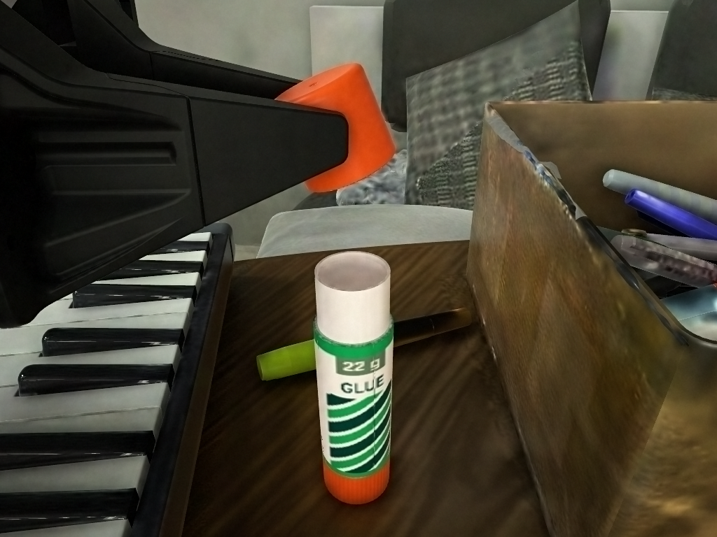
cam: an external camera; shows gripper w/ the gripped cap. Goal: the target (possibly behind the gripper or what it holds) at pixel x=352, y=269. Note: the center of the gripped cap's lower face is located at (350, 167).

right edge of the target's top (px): (390, 269)
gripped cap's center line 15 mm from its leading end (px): (327, 114)
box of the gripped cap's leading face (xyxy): [307, 143, 396, 192]
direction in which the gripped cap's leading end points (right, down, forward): [0.39, 0.80, 0.46]
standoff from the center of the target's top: 33.4 mm
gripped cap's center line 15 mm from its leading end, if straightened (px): (349, 110)
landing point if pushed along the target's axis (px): (353, 273)
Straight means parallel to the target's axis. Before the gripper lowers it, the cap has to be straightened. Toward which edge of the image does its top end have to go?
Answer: Right
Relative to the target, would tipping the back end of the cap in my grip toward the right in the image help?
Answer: Yes
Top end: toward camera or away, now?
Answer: away
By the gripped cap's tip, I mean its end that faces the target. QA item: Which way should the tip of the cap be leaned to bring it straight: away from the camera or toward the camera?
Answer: The tip should be leaned 2° away from the camera.
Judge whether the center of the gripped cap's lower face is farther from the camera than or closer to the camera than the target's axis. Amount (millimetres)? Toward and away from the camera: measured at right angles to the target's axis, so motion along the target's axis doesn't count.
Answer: 1.9 mm closer
